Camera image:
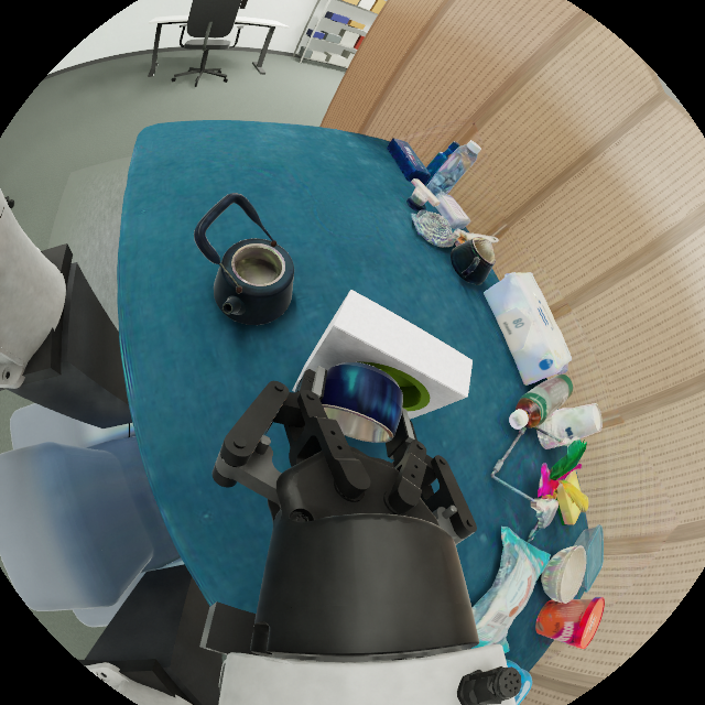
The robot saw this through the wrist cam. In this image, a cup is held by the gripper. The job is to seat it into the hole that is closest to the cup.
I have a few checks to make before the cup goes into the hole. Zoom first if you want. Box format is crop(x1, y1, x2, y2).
crop(260, 260, 470, 470)
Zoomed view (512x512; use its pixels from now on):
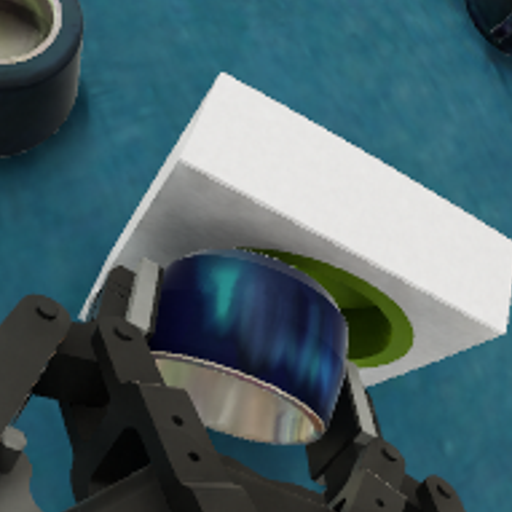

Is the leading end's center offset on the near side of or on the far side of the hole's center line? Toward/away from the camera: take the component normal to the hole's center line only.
near side

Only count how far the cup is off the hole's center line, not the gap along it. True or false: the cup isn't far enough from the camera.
True

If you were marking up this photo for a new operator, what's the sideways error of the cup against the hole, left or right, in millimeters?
Left, 14 mm

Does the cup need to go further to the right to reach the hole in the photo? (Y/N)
Y

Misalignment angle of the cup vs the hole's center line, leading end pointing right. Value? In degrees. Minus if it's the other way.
0

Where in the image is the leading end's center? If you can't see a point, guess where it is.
(258, 293)

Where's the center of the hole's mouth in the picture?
(297, 315)

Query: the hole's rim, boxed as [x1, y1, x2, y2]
[206, 261, 392, 360]

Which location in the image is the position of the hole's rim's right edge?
(388, 345)

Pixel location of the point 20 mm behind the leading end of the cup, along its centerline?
(237, 352)

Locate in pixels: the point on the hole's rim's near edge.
(315, 271)

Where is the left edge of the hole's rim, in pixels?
(205, 284)

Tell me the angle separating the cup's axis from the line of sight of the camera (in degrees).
64 deg

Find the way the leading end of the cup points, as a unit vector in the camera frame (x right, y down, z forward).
[0.32, -0.81, 0.50]

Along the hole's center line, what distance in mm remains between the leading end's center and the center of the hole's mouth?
7 mm

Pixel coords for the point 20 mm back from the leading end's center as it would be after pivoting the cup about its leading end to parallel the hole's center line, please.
(237, 351)

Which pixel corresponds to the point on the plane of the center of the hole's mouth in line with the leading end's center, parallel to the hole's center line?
(265, 273)

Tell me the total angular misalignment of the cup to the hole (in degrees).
0 deg
